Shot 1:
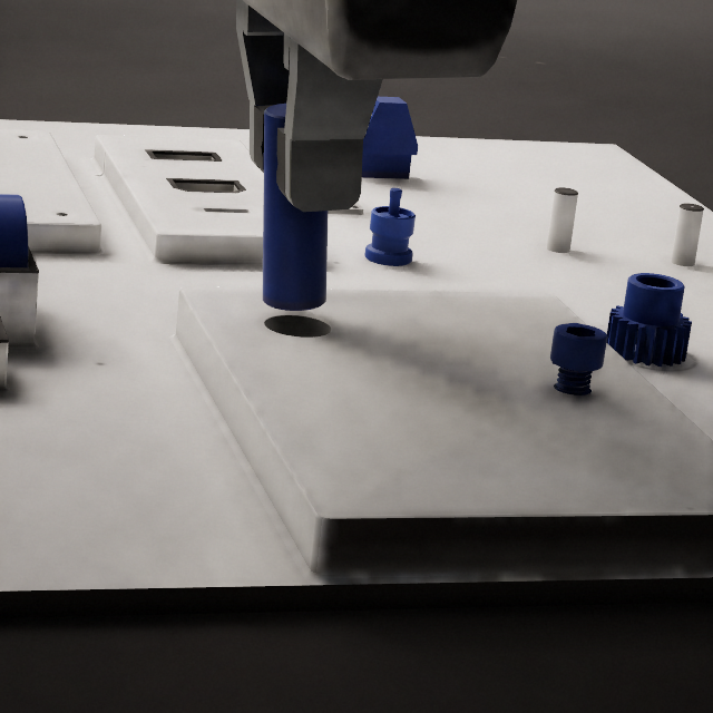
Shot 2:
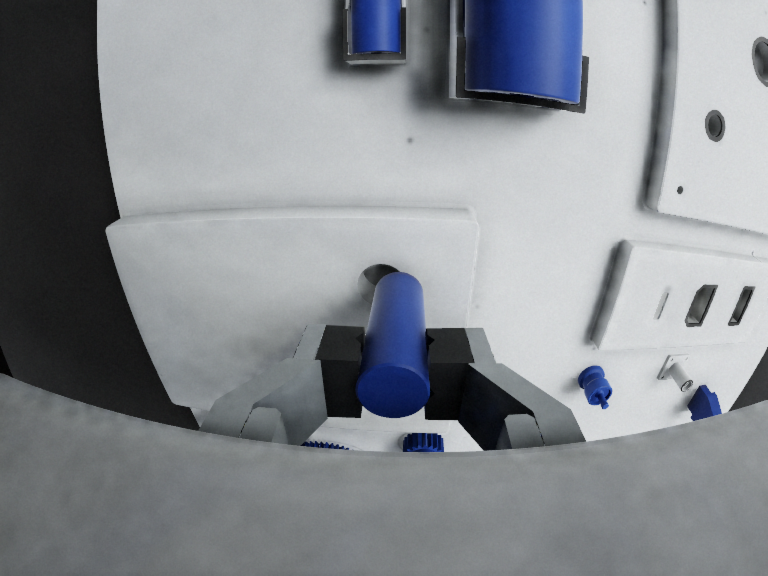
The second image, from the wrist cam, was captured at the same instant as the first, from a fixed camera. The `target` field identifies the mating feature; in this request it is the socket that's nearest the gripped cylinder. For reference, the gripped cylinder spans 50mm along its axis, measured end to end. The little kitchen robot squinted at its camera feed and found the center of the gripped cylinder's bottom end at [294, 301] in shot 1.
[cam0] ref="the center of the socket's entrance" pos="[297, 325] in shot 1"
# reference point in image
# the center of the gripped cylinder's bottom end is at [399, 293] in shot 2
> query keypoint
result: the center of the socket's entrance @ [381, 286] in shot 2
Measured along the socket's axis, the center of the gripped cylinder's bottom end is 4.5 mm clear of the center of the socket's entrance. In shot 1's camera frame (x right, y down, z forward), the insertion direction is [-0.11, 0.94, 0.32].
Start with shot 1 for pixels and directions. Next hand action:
Swing the gripped cylinder's tail end 5° right, pivoting on its leading end. Move the gripped cylinder 2 mm right and 6 mm toward the camera. Then guide it straight in.
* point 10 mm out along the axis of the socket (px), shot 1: [301, 288]
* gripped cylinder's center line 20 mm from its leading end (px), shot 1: [295, 225]
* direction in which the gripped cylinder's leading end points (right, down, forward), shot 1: [-0.02, 0.94, 0.34]
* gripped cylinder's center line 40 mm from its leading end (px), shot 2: [394, 366]
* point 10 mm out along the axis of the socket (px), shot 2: [379, 301]
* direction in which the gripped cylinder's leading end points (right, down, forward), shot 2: [0.06, -0.42, 0.90]
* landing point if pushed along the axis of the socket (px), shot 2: [399, 287]
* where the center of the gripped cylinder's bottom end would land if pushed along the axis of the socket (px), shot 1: [292, 317]
